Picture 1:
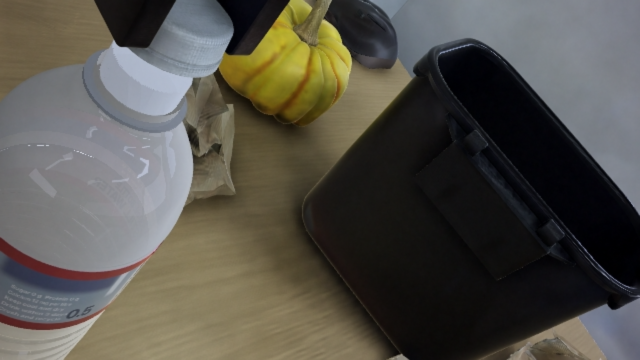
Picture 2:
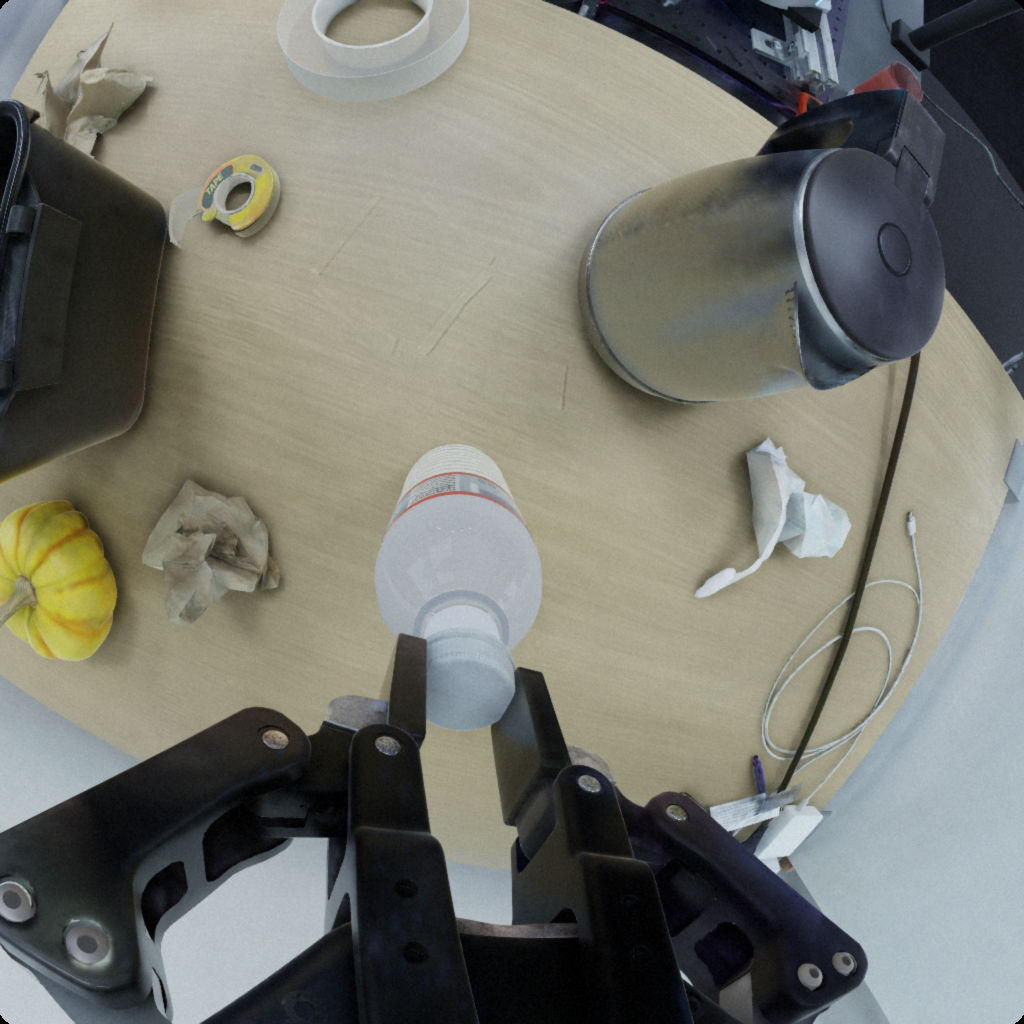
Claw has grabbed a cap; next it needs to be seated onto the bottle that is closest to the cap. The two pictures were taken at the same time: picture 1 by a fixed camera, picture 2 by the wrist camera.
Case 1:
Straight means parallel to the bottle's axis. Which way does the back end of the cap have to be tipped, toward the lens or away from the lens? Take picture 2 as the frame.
Toward the lens
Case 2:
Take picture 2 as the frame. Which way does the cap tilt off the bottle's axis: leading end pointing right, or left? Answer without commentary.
right
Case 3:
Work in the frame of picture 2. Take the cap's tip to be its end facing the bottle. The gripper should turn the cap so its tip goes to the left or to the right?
So the tip goes to the left.
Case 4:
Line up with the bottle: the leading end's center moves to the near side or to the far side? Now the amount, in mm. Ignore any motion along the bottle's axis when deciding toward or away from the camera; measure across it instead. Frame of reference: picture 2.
0.2 mm to the far side
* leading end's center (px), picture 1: [167, 40]
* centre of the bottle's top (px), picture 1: [154, 60]
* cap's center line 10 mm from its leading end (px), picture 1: [183, 8]
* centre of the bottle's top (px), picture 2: [462, 654]
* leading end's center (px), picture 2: [462, 668]
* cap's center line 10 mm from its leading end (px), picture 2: [462, 693]
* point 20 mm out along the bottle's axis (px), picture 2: [465, 697]
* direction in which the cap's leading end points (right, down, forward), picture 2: [-0.08, -0.39, 0.92]
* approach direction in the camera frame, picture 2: [-0.12, -0.28, 0.95]
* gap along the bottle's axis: 7.5 mm
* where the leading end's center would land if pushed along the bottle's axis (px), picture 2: [461, 653]
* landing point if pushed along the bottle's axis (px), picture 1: [155, 61]
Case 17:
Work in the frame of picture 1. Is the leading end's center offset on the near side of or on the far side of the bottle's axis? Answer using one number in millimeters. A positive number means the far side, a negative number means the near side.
0.2
